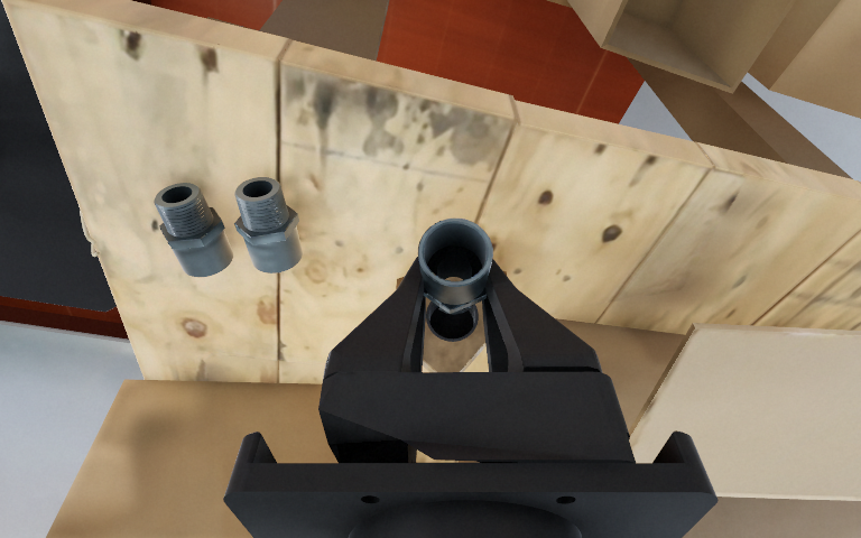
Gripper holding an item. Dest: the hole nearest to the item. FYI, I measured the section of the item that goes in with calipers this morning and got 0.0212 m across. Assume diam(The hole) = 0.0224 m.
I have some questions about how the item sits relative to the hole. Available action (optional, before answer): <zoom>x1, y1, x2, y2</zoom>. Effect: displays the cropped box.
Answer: <zoom>390, 230, 520, 360</zoom>
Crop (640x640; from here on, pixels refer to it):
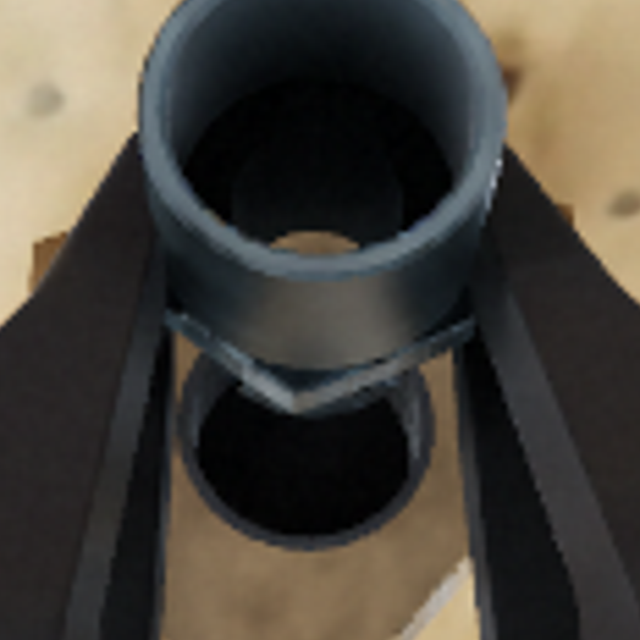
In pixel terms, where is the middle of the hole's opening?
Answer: x=305, y=423
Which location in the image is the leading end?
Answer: x=313, y=303
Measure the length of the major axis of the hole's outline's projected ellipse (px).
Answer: 231
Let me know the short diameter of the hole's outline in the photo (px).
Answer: 222
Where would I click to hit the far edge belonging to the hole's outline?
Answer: x=313, y=313
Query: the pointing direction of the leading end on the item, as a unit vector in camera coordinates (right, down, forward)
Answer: [0.03, 0.37, 0.93]
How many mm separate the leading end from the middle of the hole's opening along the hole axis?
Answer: 29 mm
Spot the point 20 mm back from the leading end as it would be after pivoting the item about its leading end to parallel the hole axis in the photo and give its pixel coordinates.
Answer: x=319, y=223
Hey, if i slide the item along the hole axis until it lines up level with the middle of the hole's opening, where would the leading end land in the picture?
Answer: x=306, y=396
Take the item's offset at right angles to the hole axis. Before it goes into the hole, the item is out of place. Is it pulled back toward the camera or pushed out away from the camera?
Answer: Pushed out
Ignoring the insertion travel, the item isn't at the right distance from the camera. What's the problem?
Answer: It's too far from the camera.
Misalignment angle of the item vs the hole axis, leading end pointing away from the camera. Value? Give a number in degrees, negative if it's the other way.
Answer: -1
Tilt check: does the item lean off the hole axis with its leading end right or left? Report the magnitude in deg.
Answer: 1 degree right
